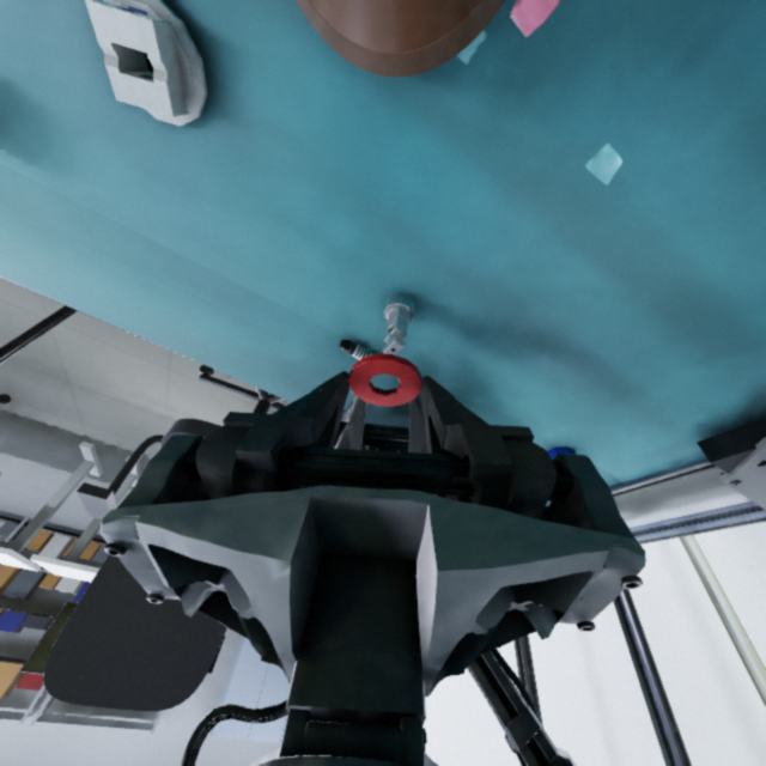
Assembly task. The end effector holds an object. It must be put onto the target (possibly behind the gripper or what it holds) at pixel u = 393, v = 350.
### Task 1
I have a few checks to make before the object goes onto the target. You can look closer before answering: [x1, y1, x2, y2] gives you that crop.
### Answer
[300, 310, 420, 430]
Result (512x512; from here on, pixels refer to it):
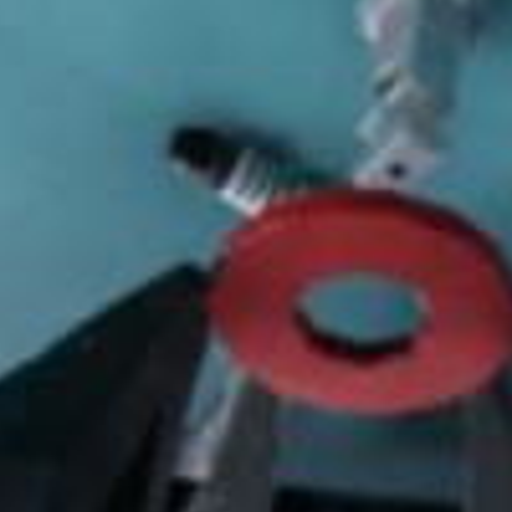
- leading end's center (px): (363, 295)
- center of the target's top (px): (397, 171)
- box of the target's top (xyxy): [351, 132, 444, 208]
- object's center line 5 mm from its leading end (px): (361, 323)
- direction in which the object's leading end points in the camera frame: [0.07, -0.76, 0.64]
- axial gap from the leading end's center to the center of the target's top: 25.1 mm
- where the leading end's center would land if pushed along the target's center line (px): (382, 180)
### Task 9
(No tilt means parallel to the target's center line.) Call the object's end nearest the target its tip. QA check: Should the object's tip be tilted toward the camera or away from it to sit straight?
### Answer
The tip should be tilted 3° away from the camera.
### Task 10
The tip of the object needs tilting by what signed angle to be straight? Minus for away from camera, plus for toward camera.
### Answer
-3°
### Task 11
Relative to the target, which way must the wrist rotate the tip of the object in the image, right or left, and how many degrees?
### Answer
Right, 3 degrees
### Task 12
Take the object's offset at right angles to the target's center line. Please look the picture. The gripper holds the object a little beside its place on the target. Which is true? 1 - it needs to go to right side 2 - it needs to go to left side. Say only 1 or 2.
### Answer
1
